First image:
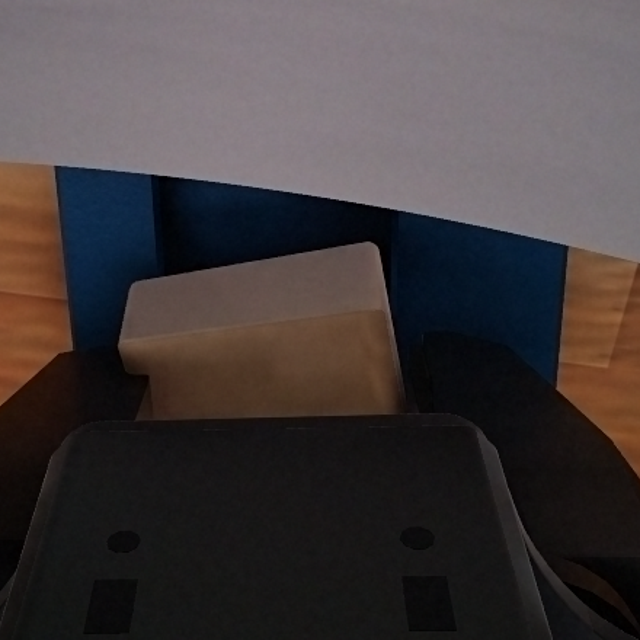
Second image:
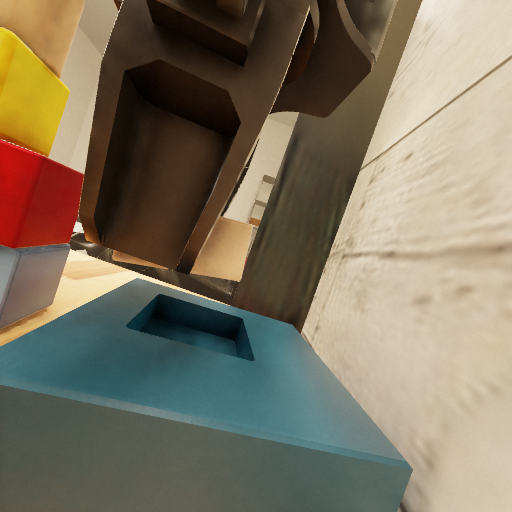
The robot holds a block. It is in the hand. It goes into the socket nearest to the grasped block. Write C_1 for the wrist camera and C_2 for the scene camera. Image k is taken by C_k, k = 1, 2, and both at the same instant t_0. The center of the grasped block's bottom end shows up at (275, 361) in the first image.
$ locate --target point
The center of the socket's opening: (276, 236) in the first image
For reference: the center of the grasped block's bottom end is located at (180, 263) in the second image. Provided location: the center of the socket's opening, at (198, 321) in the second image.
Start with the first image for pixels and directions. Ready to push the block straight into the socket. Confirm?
No. Tilt the block's back end 7° toward the viewer, pivoting on its leading end. Turn it 10° clockwise, as seen from its back end. Shift the block 10.5 mm toward the viewer. Then slide it straight in.
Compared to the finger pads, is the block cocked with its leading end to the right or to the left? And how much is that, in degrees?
0°
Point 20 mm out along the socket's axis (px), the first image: (276, 302)
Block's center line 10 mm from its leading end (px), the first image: (274, 411)
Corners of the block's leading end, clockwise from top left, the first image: (127, 280), (377, 237), (413, 436), (186, 470)
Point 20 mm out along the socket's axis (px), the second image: (220, 258)
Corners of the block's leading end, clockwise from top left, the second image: (110, 260), (133, 249), (220, 265), (241, 282)
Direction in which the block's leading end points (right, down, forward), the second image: [-0.22, 0.98, 0.03]
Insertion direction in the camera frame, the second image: [-0.33, 0.94, 0.02]
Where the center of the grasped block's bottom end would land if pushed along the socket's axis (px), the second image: (164, 311)
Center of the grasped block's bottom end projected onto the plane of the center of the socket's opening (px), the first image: (274, 309)
